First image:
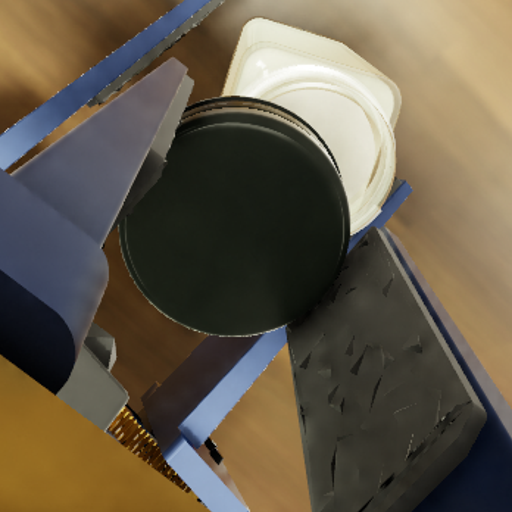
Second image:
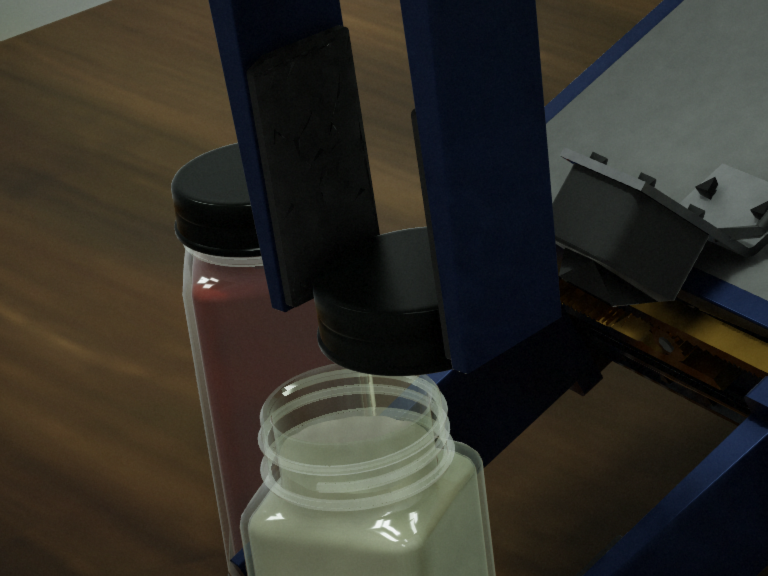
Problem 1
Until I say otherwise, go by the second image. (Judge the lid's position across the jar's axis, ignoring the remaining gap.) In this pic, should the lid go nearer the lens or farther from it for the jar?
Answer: Nearer
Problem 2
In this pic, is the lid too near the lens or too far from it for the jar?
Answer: Too far
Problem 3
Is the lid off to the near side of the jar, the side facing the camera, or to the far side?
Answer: far
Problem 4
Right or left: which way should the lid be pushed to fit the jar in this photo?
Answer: It should be pushed to the left.
